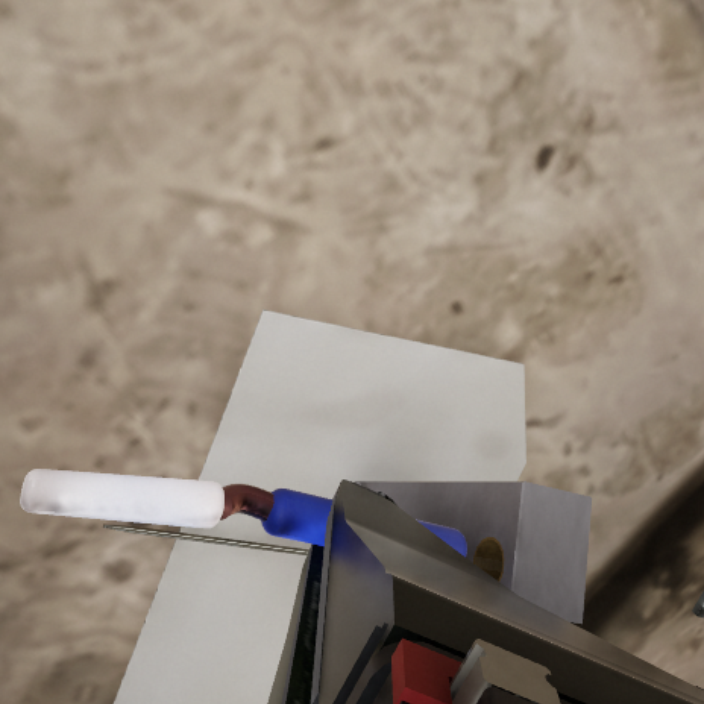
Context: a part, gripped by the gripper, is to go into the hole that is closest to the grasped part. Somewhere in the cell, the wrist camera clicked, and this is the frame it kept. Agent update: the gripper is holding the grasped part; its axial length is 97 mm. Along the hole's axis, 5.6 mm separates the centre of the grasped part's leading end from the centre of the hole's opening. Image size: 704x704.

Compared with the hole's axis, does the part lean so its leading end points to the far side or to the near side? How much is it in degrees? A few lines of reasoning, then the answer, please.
If it were straight, the part would be seen about 55° from end-on
It's seen about 53° from end-on
Its rear end leans 55 - 53 = 2° to the near side, so its leading end points to the far side
Final answer: 2 deg to the far side
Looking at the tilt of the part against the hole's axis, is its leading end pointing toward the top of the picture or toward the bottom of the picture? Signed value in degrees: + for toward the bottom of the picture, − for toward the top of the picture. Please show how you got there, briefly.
Leading end at x=459, y=551
50 mm back along its center line: x=266, y=520
If it were straight, that would be at x=264, y=517
The difference has a component of 3.0 px toward the bottom of the picture
At about 5.03 px/mm, that's 3.0 / 5.03 = 0.6 mm
Its rear end leans asin(0.6 / 50) = 1° that way, so its leading end points toward the top of the picture
Final answer: -1
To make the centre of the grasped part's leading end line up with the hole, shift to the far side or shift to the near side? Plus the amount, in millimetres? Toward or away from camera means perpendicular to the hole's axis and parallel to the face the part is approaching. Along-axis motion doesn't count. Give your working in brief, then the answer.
Leading end at x=459, y=551, hole at x=488, y=564
Gap along the axis ≈ 5.6 mm
Pushed straight in, it lands at x=478, y=554
Its miss has a component of 10.6 px to the far side
Scale that way ≈ 2.52 px/mm
Offset = 10.6 / 2.52 = 4.2 mm
Final answer: 4.2 mm to the near side
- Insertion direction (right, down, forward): [0.85, 0.28, 0.45]
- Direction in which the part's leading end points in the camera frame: [0.83, 0.28, 0.48]
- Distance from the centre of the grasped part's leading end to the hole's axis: 4.6 mm
